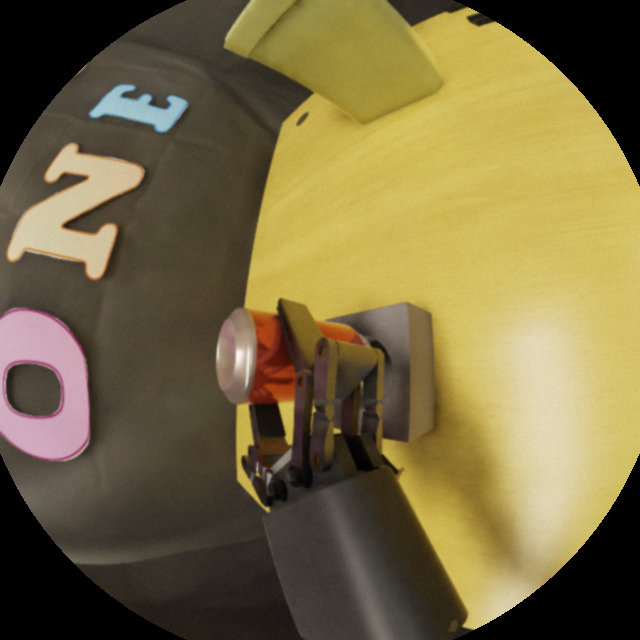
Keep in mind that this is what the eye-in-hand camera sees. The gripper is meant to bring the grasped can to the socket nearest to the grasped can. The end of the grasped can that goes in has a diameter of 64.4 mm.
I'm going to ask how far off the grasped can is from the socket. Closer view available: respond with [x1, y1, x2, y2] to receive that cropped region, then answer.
[140, 230, 440, 530]
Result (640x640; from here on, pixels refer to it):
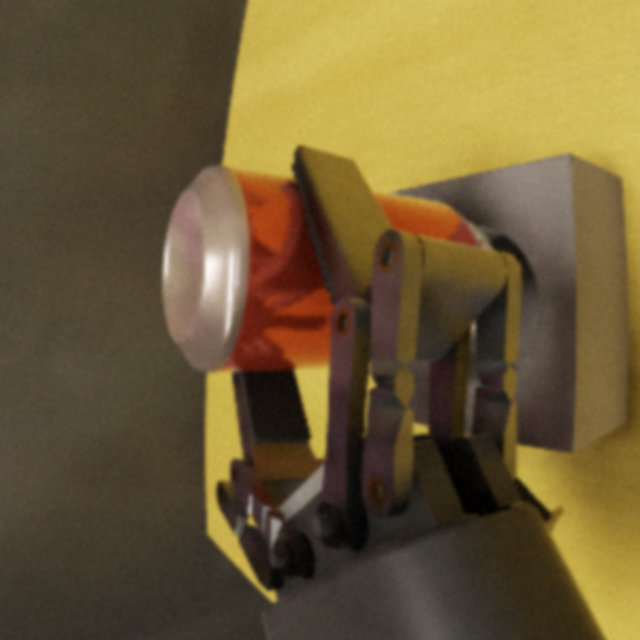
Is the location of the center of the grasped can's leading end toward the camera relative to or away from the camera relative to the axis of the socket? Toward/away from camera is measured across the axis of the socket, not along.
away
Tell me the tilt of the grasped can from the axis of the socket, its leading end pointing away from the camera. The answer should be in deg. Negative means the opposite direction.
-4
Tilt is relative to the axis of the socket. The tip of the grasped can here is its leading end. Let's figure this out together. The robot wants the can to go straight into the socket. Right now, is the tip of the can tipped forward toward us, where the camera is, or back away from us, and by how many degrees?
Forward toward us, 4 degrees.
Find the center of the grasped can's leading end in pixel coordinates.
(451, 280)
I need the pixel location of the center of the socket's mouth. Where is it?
(470, 306)
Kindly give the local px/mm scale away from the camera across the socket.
1.9
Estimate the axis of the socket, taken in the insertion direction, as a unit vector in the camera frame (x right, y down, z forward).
[0.75, 0.15, 0.65]
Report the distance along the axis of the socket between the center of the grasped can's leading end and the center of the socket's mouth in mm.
3.9 mm
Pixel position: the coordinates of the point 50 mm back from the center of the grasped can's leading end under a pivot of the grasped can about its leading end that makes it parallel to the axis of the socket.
(359, 275)
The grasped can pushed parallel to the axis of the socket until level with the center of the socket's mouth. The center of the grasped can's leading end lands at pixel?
(457, 280)
